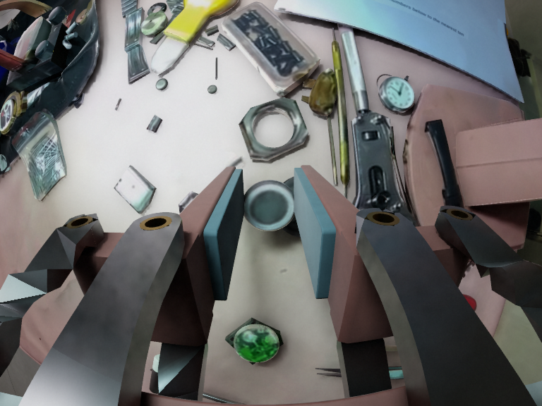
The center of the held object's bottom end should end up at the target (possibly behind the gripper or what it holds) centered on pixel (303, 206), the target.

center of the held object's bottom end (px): (269, 205)
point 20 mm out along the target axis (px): (309, 206)
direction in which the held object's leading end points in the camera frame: [-0.02, -0.34, 0.94]
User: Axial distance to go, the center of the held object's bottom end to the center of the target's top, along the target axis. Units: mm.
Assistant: Can't tell exactly when looking along the axis: about 7 to 22 mm. A look from the side would help.
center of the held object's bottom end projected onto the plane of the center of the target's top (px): (269, 205)
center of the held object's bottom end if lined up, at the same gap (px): (309, 206)
